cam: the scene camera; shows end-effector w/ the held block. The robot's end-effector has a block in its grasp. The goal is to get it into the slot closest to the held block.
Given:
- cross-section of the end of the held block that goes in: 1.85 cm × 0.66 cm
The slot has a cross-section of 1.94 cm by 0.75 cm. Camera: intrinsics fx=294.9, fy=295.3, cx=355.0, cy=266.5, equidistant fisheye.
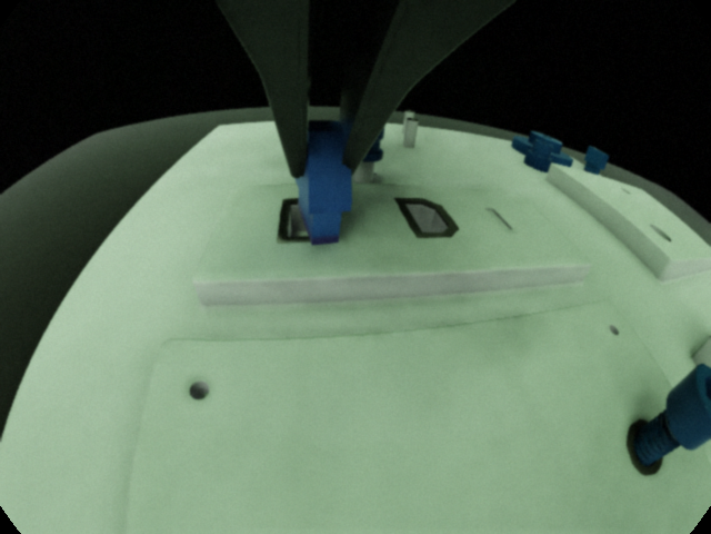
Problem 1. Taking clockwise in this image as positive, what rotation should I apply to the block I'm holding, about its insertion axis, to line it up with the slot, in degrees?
+11°

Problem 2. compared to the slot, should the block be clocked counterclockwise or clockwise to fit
clockwise

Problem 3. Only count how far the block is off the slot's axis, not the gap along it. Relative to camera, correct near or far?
Far

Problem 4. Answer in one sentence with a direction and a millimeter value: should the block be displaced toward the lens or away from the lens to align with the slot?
It should be displaced 4.8 mm away from the lens.

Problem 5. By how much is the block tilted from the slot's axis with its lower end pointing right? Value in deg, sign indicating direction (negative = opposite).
-3

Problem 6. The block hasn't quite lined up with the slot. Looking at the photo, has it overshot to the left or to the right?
It has overshot to the right.

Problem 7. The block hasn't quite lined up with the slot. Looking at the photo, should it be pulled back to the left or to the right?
It should be pulled back to the left.

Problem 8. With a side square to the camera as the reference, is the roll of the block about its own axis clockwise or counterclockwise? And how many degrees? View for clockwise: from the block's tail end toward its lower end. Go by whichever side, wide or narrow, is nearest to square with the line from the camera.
Counterclockwise, 15 degrees
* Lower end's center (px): (316, 222)
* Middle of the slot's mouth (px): (301, 217)
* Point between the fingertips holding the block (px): (319, 158)
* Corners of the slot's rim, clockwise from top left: (289, 201), (314, 201), (316, 236), (286, 237)
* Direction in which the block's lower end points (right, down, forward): [-0.13, 0.75, 0.65]

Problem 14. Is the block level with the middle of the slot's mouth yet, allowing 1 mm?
Yes
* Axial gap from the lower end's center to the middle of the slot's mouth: 0.9 mm
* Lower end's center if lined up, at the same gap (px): (301, 214)
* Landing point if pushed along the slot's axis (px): (316, 225)
